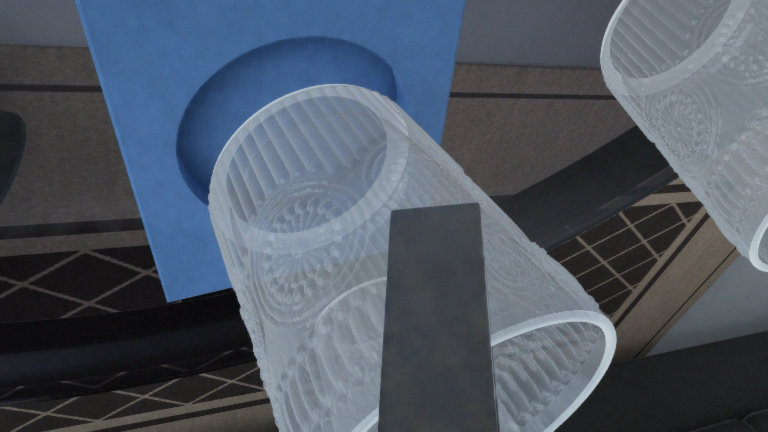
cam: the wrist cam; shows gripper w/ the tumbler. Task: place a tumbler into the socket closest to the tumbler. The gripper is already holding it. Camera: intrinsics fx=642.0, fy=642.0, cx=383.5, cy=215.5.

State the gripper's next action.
Swing the tumbler's tail end 7° left, pivoting on its leading end. Shift the tumbler 7.4 mm closer to the camera. Then guide it straight in.
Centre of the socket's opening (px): (298, 141)
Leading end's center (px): (310, 169)
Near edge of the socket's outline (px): (259, 46)
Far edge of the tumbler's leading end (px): (334, 228)
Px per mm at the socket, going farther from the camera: 2.4
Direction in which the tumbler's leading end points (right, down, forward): [-0.45, -0.66, 0.61]
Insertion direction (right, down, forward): [-0.34, -0.71, 0.62]
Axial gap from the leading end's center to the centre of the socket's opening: 6.0 mm
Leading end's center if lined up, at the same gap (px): (303, 153)
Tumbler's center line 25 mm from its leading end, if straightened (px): (333, 226)
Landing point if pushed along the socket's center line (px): (305, 157)
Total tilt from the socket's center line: 7°
